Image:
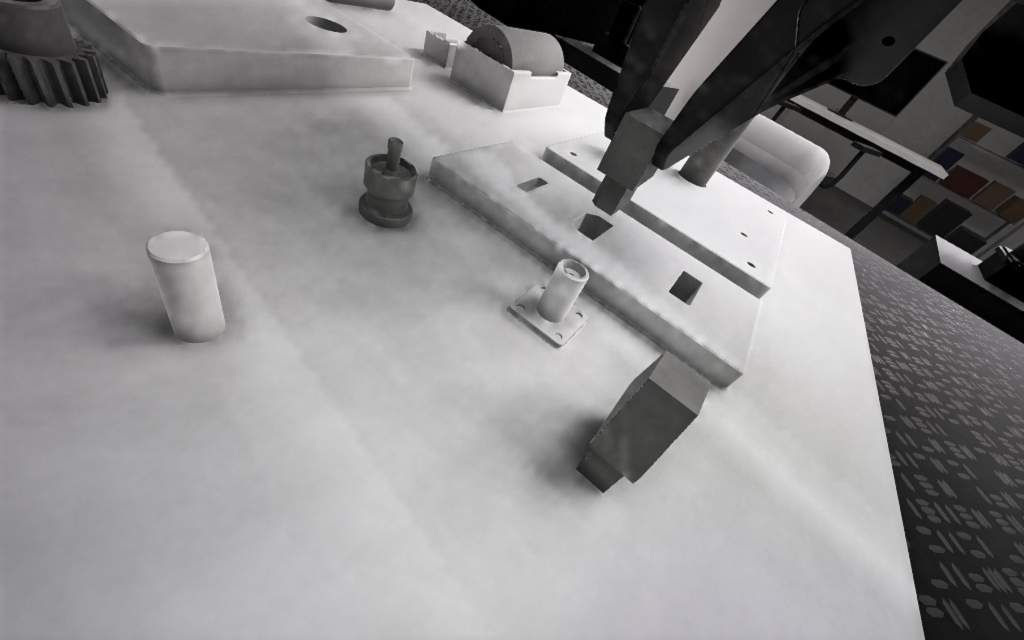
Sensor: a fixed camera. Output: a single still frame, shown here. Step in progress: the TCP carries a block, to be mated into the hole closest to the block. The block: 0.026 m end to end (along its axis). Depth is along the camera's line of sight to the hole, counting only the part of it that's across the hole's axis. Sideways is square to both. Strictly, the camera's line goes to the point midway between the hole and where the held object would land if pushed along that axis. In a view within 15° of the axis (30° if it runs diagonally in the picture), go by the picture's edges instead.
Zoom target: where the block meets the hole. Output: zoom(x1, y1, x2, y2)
zoom(520, 60, 740, 280)
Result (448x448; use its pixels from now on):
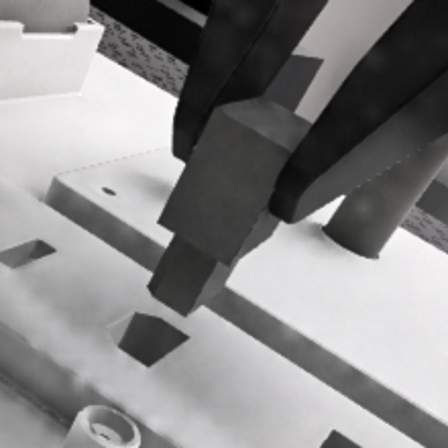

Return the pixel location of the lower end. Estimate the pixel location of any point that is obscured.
[182, 290]

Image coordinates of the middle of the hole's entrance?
[146, 335]

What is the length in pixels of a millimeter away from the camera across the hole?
2.5

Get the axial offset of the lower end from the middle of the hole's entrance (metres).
0.0116 m

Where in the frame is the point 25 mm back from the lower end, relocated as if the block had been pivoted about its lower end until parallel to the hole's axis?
[272, 130]

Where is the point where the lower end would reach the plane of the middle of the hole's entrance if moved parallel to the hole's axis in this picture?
[148, 351]

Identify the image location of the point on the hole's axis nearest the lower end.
[179, 275]

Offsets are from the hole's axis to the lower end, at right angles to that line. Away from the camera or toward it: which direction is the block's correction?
Away from the camera.

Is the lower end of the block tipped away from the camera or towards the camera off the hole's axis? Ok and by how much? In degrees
Away, 1 degree

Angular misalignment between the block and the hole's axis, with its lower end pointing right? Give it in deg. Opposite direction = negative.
0

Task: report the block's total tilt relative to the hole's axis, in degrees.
1 degree
